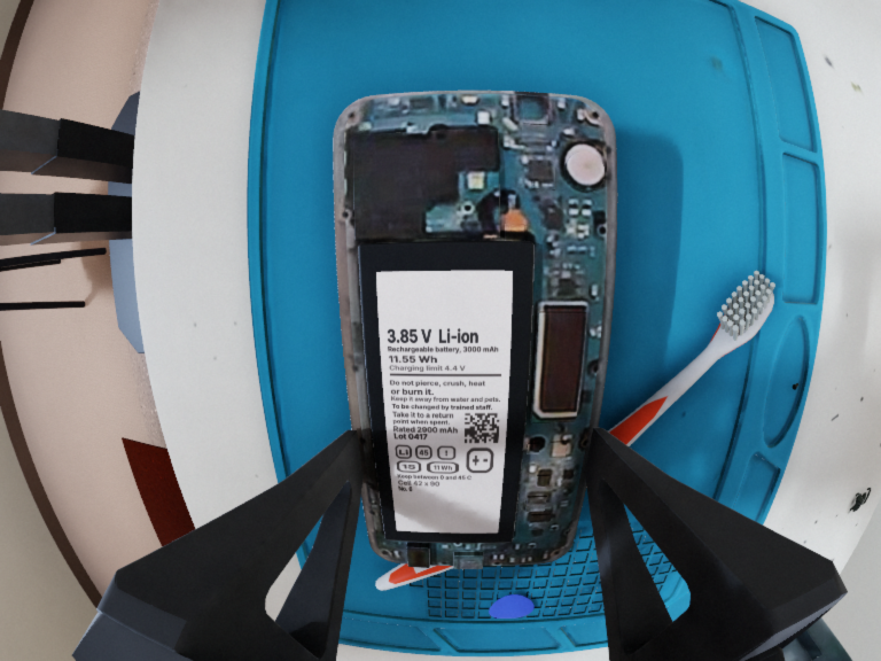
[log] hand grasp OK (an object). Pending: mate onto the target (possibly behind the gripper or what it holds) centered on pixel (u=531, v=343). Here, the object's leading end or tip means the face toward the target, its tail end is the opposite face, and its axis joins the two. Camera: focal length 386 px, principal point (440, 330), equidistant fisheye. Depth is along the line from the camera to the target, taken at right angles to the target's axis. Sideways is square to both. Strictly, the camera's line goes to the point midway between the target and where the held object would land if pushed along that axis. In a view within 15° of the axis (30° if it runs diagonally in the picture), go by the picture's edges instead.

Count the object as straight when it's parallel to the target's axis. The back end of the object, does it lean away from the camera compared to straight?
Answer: Yes
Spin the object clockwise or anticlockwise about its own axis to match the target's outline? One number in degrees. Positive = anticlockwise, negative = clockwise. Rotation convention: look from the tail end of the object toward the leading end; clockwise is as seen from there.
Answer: -1
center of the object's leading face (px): (476, 376)
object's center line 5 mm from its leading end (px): (477, 384)
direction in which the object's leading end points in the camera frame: [0.06, -0.26, 0.96]
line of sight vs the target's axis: 17°
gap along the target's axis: 24.6 mm
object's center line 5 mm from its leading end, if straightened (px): (477, 383)
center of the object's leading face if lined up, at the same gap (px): (546, 366)
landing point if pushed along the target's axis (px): (475, 352)
